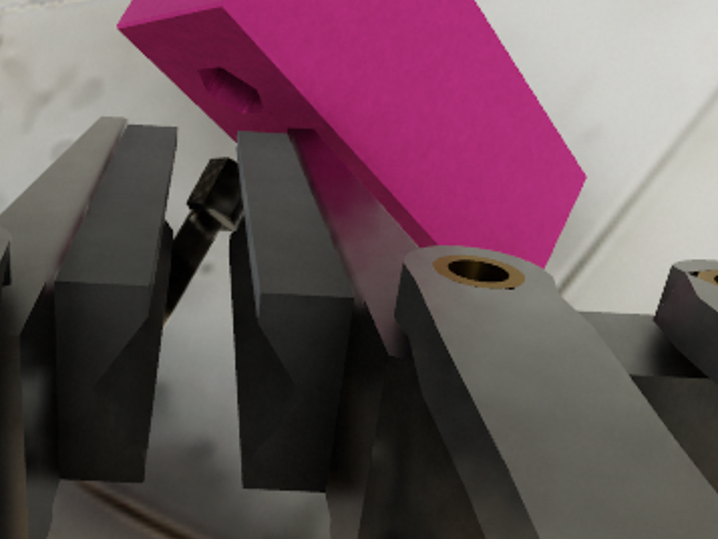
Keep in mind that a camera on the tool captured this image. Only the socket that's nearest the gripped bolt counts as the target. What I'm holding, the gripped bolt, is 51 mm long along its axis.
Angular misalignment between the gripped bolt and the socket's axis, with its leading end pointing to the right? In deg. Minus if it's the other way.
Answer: -0.1

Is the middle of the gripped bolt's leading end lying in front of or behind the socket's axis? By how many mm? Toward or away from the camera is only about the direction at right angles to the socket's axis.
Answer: 1.9 mm in front

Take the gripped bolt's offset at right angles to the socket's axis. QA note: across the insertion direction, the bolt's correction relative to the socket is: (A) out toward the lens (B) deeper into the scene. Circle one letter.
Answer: B
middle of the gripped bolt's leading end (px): (235, 172)
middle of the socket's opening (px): (231, 91)
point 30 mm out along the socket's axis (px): (141, 248)
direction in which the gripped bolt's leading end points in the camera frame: [0.46, -0.86, 0.23]
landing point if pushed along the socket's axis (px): (271, 109)
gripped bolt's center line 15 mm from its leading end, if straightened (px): (190, 253)
